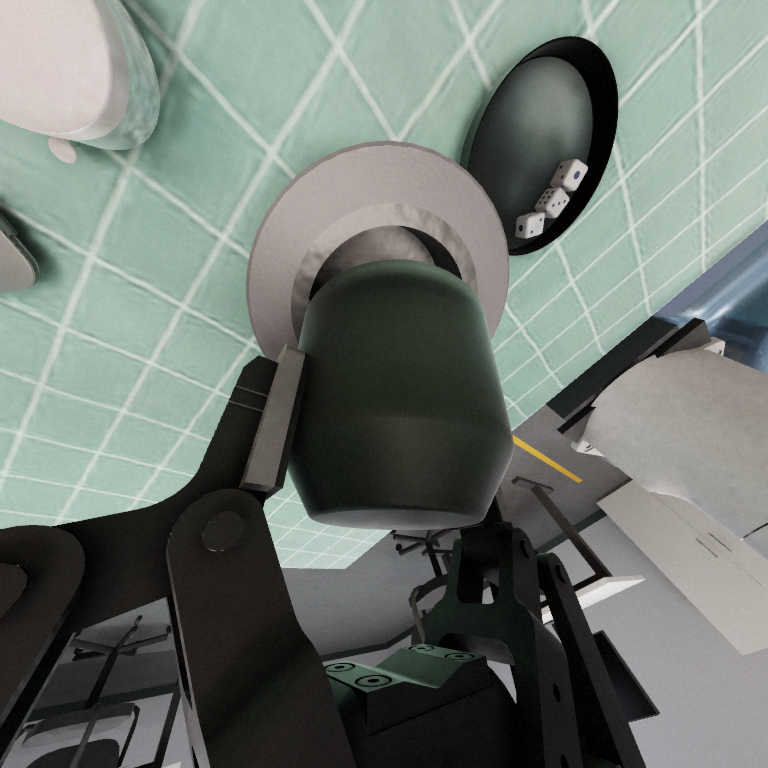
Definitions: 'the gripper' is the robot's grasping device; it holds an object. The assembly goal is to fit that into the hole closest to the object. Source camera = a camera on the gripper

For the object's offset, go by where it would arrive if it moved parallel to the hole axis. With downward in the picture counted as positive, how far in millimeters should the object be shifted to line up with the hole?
-5 mm

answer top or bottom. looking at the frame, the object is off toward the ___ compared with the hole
bottom

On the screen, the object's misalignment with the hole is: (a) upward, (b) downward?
(b) downward

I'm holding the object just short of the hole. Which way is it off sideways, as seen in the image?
Left.

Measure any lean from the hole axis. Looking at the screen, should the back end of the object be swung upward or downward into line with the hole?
upward

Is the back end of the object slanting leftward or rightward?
It slants leftward.

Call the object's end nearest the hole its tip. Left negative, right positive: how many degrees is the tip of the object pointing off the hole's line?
13°
